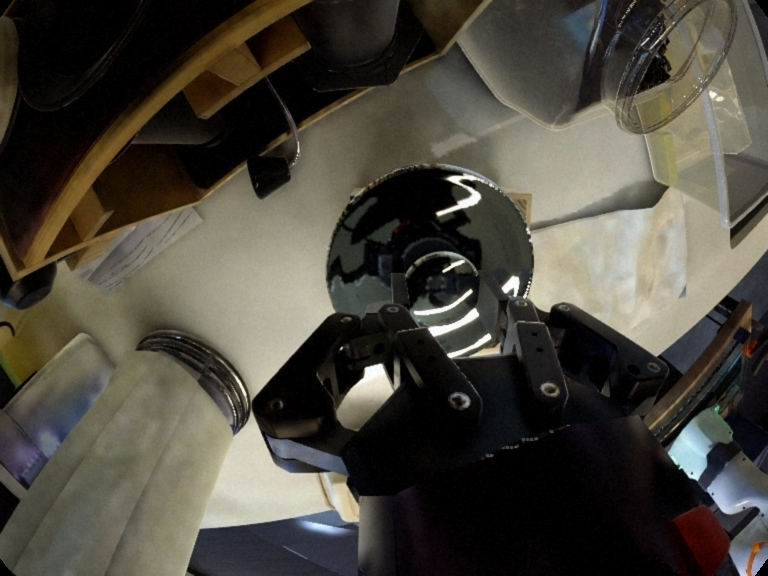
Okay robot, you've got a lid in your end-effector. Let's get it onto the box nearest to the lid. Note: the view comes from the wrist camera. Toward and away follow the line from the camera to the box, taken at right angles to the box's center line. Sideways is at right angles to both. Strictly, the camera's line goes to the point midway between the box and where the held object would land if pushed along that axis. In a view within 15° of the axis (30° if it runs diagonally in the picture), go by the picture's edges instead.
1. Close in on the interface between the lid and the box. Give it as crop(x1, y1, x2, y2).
crop(190, 10, 640, 460)
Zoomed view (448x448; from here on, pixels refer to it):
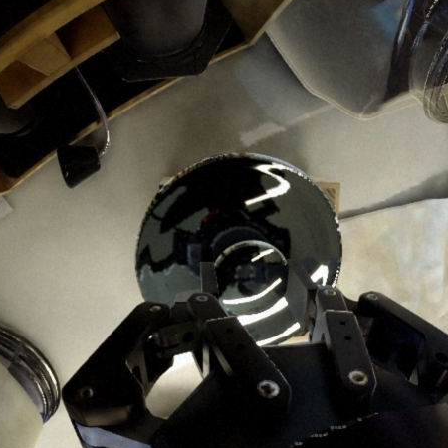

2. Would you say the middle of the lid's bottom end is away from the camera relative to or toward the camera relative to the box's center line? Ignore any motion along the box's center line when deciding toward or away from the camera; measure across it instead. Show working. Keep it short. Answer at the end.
Leading end at [239, 256], box at [253, 271]
Gap along the axis ≈ 25.2 mm
Pushed straight on, it lands at [233, 245]
Its miss has a component of 33.3 px toward the camera
Scale that way ≈ 1.29 px/mm
Offset = 33.3 / 1.29 = 25.8 mm
Final answer: toward

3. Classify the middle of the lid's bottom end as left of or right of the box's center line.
left

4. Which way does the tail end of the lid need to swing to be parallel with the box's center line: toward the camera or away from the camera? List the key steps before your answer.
If it were straight, the lid would be seen about 22° from end-on
It's seen about 20° from end-on
Its tail end leans 22 - 20 = 2° toward the camera, so its leading end points away from the camera
Final answer: away

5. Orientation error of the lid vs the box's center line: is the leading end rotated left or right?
right

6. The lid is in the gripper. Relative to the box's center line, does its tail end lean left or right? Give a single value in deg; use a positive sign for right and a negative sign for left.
-2
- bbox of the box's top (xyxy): [156, 183, 341, 351]
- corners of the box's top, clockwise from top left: [156, 184], [341, 183], [323, 338], [168, 351]
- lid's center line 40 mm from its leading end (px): [251, 280]
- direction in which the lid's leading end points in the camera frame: [-0.01, -0.36, 0.93]
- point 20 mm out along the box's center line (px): [260, 282]
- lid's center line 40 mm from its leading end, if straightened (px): [254, 281]
